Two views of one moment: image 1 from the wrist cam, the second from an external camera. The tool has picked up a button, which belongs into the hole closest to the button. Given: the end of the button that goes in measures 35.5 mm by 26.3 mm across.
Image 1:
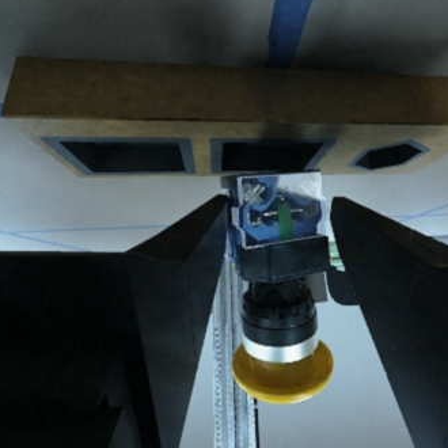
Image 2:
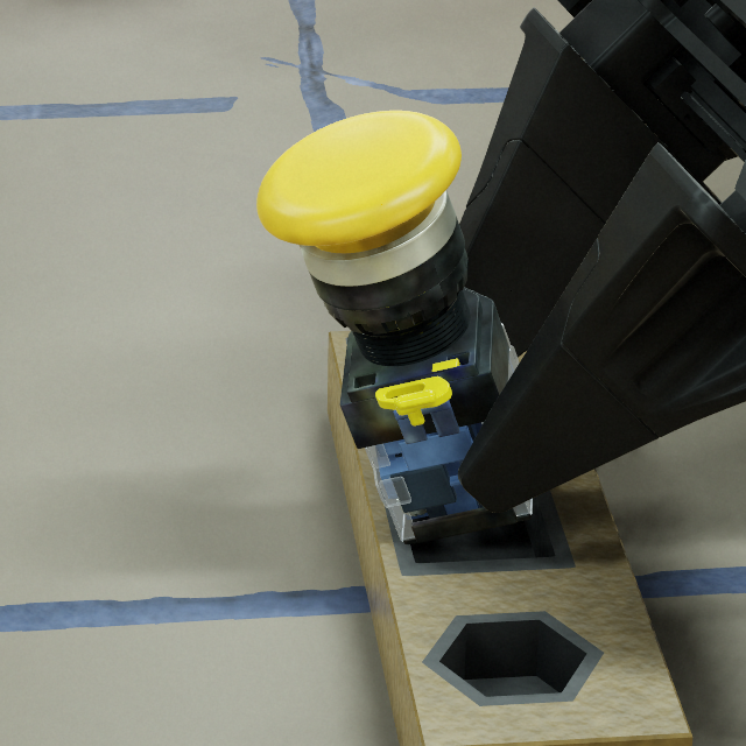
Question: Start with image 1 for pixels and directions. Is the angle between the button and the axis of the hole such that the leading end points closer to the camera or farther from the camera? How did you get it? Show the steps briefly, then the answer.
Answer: If it were straight, the button would be seen about 70° from end-on
It's seen about 89° from end-on
Its tail end leans 89 - 70 = 19° farther from the camera, so its leading end points closer to the camera
Final answer: Closer
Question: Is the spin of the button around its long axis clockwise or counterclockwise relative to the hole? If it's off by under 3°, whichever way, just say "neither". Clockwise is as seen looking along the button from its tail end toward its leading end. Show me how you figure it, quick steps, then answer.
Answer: Across its leading end, its midline runs from [226, 175] to [305, 170]
Matched to the hole, that would run from [224, 175] to [308, 170]
So it's rolled about 11° clockwise
Final answer: Clockwise
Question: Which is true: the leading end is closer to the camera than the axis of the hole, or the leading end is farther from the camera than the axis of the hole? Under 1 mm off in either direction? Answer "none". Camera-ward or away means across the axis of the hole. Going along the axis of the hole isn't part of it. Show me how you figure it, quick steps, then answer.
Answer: Image 1: leading end at [267, 172], hole at [268, 158]
Image 2: leading end at [470, 482], hole at [471, 510]
Let g be the gap along the axis, d the offset away from image 1's camera, and s the offset to the right in image 1
s ≈ -0.6 mm
In image 1 it looks 5.6 mm out along the axis: 0.92 g + 0.4 d = 5.6
In image 2 it looks -0.3 mm across the axis (right is positive): -0.93 d + 0.37 s = -0.3
Solving: g = 6.1 mm, d = 0.1 mm
Final answer: none
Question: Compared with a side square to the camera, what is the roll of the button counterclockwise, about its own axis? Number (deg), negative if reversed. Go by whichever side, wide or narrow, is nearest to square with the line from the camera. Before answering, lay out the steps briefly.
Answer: Across its leading end, its midline runs from [226, 175] to [305, 170]
Square to the camera, that would run from [225, 176] to [310, 169]
So it's rolled about 23° clockwise
Final answer: -23
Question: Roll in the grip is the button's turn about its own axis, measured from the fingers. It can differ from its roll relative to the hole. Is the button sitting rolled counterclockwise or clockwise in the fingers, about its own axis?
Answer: Clockwise
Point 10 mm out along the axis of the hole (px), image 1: [270, 182]
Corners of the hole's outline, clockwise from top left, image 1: [222, 142], [324, 143], [302, 170], [221, 171]
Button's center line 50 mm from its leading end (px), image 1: [277, 301]
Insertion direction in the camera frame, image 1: [-0.07, -0.94, 0.34]
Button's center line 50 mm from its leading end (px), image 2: [394, 276]
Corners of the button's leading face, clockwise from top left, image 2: [411, 444], [537, 417], [533, 522], [402, 549]
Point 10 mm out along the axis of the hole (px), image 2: [473, 466]
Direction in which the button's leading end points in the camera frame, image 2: [0.30, 0.78, 0.54]
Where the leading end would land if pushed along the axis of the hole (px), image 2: [469, 508]
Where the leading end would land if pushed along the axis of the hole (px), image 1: [266, 158]
